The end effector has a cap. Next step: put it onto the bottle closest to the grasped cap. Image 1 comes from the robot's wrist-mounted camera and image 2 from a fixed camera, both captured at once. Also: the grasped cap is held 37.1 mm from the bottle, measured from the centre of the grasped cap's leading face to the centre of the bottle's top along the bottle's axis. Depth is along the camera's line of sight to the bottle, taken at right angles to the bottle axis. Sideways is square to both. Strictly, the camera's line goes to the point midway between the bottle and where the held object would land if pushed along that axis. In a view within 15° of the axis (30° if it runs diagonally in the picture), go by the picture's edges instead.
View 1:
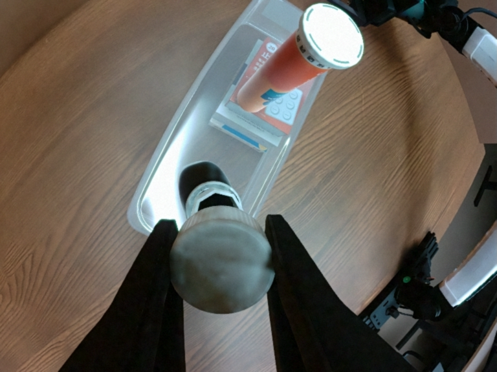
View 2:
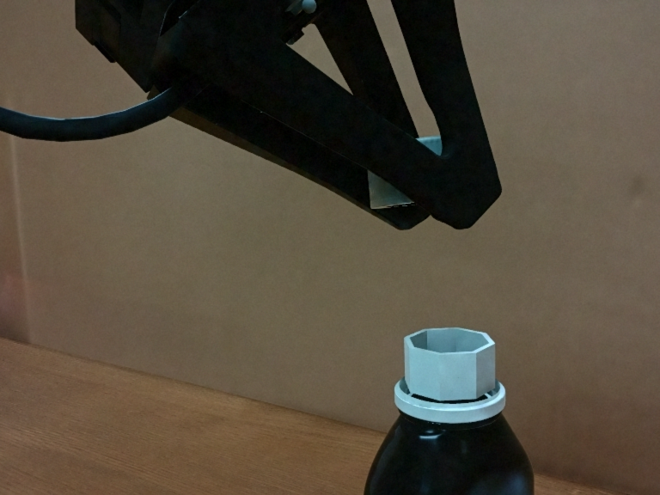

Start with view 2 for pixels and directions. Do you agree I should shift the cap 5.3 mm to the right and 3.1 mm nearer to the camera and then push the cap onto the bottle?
Not yet. Tilt the cap's tail end 5.7° to the right and 8.4° nearer to the camera, pivoting on its leading end. Then make that move, and push it straight on.
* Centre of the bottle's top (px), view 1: (218, 215)
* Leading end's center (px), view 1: (221, 250)
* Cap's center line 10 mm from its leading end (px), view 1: (221, 263)
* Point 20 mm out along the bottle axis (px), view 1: (226, 226)
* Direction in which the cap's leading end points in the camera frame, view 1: [-0.10, -0.12, 0.99]
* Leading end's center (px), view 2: (426, 202)
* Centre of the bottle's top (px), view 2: (448, 340)
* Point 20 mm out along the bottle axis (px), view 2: (447, 267)
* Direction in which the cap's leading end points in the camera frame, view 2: [0.12, 0.99, 0.02]
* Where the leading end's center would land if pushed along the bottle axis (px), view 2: (428, 336)
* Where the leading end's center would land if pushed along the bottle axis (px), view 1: (207, 223)
